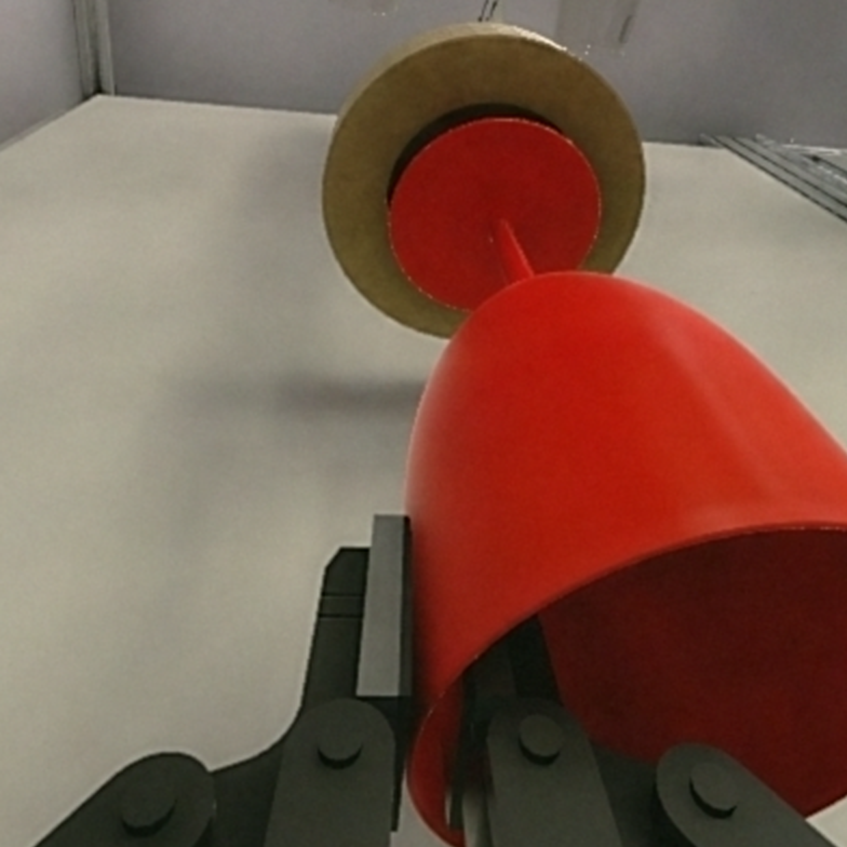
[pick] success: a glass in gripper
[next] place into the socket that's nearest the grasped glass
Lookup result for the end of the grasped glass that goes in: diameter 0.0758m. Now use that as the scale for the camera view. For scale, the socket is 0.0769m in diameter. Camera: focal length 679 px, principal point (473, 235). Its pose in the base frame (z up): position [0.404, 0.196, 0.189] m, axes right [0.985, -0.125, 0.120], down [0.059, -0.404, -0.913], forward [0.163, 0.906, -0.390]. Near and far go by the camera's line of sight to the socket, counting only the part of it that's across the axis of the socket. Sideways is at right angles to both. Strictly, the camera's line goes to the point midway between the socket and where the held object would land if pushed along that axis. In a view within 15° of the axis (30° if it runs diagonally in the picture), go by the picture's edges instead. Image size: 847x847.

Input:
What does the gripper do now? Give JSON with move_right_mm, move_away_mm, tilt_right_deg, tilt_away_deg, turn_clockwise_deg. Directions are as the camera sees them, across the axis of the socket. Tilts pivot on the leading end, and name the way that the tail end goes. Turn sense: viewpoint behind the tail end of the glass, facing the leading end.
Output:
{"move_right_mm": -0.2, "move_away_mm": -0.3, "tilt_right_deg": 0, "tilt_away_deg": -3, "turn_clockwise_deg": 0}
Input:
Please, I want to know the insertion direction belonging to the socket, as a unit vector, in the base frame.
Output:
[0.00, 1.00, 0.00]
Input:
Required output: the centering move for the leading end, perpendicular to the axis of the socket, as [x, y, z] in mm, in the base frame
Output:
[-0.4, 0.0, 0.2]
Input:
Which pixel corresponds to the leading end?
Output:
(495, 220)
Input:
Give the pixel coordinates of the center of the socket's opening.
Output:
(488, 203)
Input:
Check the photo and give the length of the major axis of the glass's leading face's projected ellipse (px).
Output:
212 px
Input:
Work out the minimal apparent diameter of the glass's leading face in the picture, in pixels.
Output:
188 px
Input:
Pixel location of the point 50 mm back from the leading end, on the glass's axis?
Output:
(525, 294)
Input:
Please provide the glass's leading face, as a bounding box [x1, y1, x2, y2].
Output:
[389, 118, 598, 309]
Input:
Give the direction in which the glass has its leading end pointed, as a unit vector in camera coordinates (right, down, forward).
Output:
[-0.15, -0.45, 0.88]
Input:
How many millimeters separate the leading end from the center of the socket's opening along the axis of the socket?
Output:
16 mm
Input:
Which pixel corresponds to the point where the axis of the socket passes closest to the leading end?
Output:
(494, 219)
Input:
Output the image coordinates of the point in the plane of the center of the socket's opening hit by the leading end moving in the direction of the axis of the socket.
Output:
(489, 203)
